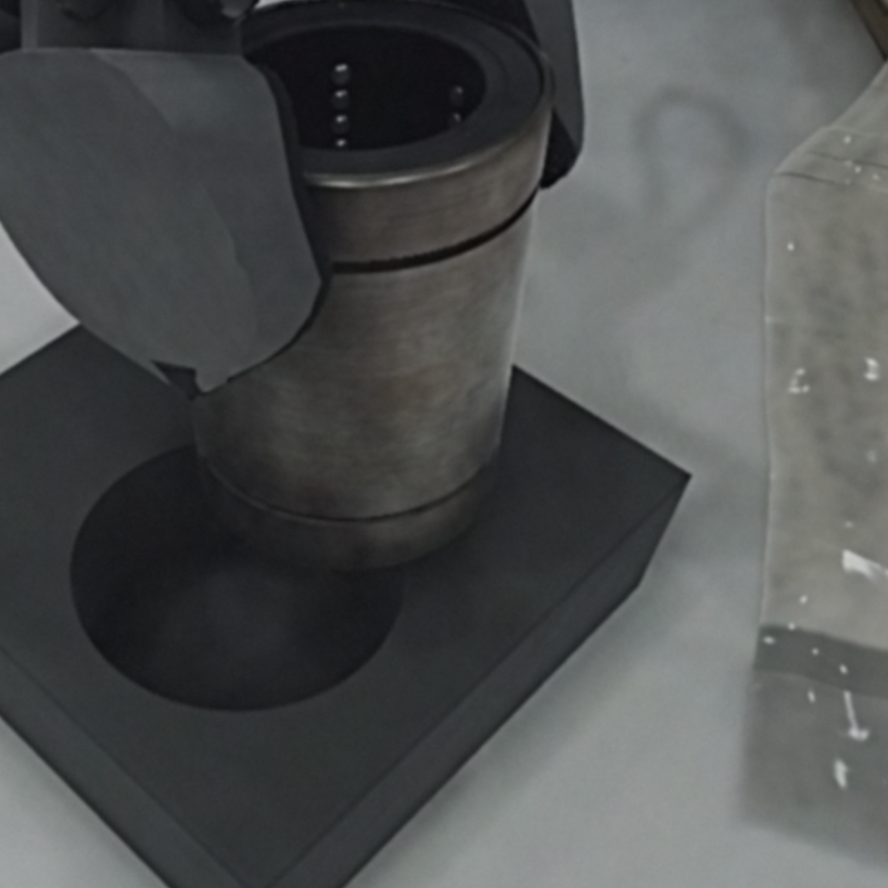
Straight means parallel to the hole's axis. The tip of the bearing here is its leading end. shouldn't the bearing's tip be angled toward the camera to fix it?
no
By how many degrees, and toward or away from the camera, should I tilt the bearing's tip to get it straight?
5 degrees, away from the camera.
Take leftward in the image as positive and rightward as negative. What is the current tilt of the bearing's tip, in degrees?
-3°
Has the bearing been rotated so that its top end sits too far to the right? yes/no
no
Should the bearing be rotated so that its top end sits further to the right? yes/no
yes
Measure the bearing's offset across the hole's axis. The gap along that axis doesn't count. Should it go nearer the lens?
Yes
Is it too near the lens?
No
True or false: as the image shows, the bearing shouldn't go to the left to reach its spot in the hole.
False
